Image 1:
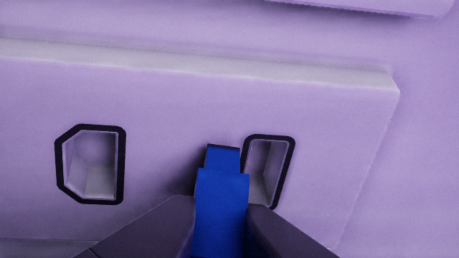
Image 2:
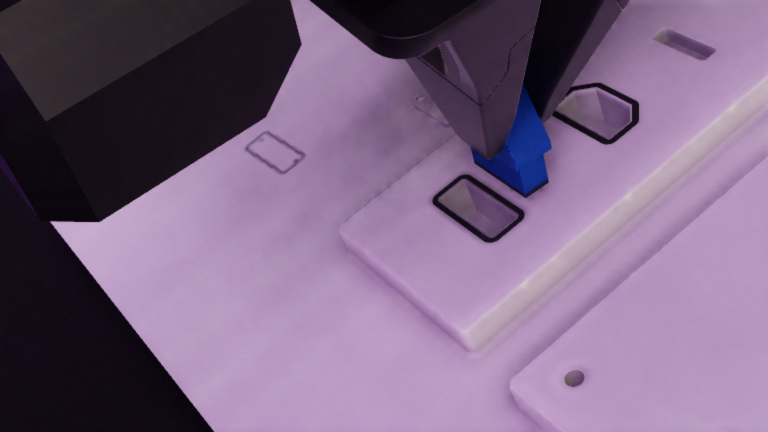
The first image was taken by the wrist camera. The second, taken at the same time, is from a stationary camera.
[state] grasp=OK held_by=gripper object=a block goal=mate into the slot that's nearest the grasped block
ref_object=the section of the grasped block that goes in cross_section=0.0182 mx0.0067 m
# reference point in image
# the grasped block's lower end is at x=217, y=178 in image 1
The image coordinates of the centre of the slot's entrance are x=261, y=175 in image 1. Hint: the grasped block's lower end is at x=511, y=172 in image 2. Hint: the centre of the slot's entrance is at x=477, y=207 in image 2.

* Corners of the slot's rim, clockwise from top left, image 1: x=252, y=140, x=287, y=142, x=269, y=206, x=237, y=205
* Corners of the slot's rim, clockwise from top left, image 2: x=438, y=199, x=463, y=179, x=517, y=216, x=491, y=237
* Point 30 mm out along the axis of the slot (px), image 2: x=435, y=109
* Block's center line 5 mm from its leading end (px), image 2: x=507, y=155
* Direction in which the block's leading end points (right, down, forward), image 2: [0.25, 0.72, 0.65]
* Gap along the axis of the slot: 2.9 mm
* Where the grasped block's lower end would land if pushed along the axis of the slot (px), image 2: x=514, y=181
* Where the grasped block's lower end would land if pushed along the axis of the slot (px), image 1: x=216, y=169
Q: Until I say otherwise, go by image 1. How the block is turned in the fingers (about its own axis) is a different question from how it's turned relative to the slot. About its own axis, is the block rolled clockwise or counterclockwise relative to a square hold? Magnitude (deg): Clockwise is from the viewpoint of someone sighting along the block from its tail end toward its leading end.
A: 1° clockwise
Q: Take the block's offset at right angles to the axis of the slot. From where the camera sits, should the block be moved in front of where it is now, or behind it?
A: behind
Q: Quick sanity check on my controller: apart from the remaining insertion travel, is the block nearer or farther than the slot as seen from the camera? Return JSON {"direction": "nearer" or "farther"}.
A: {"direction": "nearer"}
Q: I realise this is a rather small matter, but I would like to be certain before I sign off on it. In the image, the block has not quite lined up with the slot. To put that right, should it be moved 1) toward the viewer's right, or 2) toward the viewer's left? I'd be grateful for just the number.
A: 1
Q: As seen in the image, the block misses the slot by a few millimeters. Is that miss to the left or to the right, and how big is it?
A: To the left, 9.6 mm
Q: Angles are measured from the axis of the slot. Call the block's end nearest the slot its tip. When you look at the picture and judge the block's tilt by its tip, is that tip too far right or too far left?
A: The tip is too far right.
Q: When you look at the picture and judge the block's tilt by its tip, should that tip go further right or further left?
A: The tip should go further left.
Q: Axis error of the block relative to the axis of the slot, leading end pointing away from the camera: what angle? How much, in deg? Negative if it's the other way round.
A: 3
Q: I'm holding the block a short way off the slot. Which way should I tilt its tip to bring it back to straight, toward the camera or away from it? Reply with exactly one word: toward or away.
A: toward
